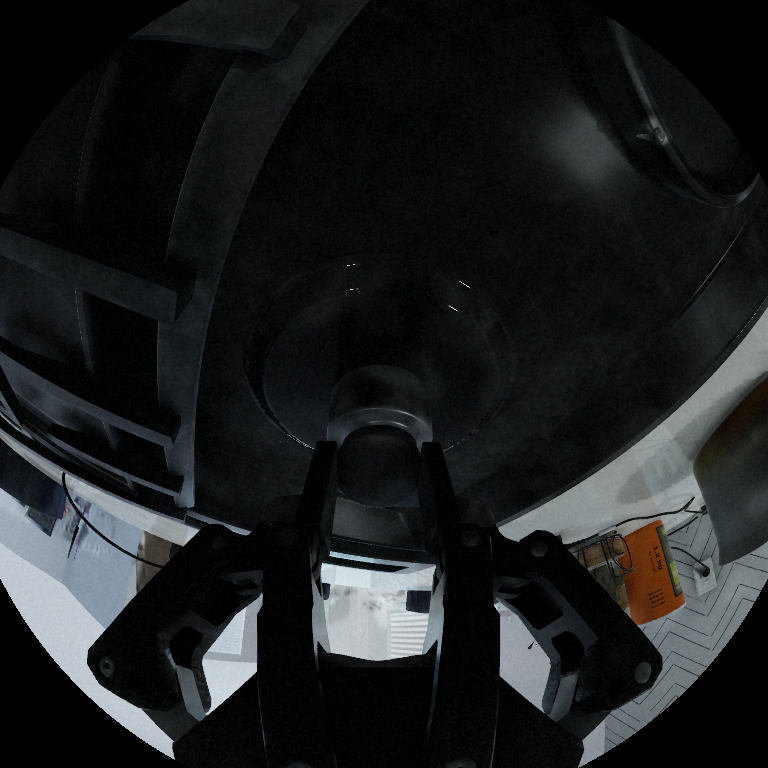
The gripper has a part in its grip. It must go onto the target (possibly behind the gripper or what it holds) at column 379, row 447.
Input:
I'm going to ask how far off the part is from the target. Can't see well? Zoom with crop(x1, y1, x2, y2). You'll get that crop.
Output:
crop(310, 390, 480, 560)
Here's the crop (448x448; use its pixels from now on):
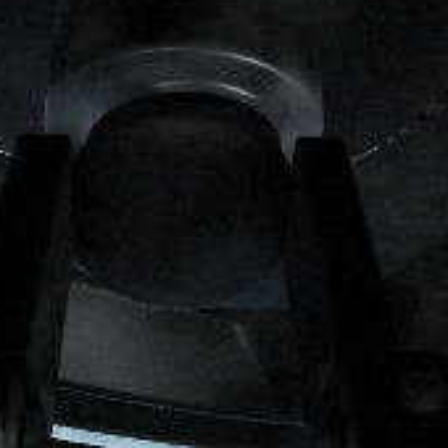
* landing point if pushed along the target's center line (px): (181, 151)
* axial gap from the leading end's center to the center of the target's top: 9.1 mm
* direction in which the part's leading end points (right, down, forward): [-0.01, -0.30, 0.96]
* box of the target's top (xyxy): [80, 87, 287, 203]
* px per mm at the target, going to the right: 6.4
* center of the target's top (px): (182, 152)
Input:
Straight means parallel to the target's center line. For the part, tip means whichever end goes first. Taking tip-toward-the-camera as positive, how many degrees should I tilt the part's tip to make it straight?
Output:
27 degrees
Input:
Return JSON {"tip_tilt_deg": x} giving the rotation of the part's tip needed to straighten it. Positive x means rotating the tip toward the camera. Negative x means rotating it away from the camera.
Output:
{"tip_tilt_deg": 27}
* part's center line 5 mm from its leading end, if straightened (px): (180, 229)
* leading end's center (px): (180, 200)
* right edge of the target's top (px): (286, 152)
